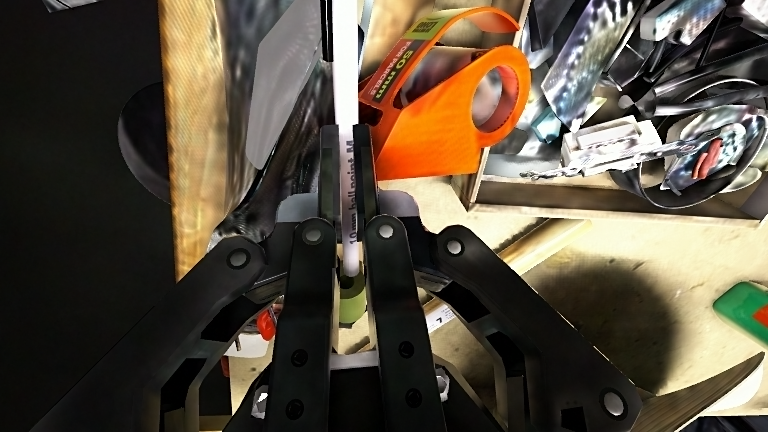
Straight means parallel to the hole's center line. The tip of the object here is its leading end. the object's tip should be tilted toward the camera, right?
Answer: no

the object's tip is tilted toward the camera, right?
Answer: yes

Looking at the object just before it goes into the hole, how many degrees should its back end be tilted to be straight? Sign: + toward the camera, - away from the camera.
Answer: +4°

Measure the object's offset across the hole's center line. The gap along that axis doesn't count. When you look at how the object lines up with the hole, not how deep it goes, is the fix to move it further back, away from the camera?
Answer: Yes

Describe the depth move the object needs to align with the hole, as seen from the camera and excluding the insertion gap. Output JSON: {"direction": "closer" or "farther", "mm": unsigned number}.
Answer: {"direction": "farther", "mm": 3.6}

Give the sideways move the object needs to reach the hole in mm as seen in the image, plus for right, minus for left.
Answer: -3.4 mm

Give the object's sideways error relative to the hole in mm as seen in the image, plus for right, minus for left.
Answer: +3.4 mm

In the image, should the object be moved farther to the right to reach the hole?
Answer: No
